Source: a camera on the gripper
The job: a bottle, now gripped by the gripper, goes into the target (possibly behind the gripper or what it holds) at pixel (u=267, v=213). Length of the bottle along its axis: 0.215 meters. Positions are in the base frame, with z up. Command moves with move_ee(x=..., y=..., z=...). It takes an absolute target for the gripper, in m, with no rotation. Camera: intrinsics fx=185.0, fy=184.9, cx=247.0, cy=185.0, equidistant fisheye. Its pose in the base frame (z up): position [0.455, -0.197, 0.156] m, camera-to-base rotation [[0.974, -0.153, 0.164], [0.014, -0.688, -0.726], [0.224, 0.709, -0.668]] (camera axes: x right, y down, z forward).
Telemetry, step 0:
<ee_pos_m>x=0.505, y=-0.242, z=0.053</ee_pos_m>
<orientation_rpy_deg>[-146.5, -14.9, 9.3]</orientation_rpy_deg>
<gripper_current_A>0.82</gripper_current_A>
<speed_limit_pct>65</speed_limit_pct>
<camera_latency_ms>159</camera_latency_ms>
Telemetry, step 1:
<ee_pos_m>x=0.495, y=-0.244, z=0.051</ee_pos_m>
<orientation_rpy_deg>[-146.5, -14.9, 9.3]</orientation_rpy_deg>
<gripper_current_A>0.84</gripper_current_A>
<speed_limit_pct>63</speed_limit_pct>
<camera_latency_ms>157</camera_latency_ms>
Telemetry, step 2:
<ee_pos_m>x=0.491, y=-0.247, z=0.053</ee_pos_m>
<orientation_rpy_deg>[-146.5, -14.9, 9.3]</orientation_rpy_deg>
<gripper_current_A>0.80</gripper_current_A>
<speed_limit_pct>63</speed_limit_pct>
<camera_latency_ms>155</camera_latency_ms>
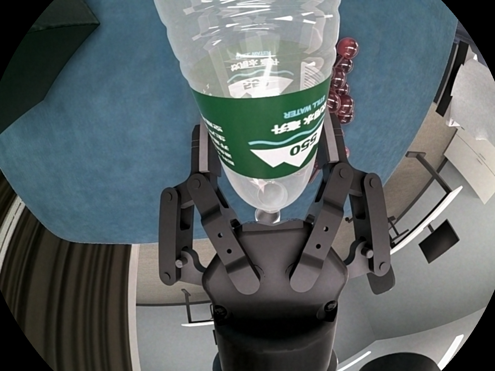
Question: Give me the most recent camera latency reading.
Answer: 155 ms
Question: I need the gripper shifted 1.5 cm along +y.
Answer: move_ee(x=0.491, y=-0.232, z=0.053)
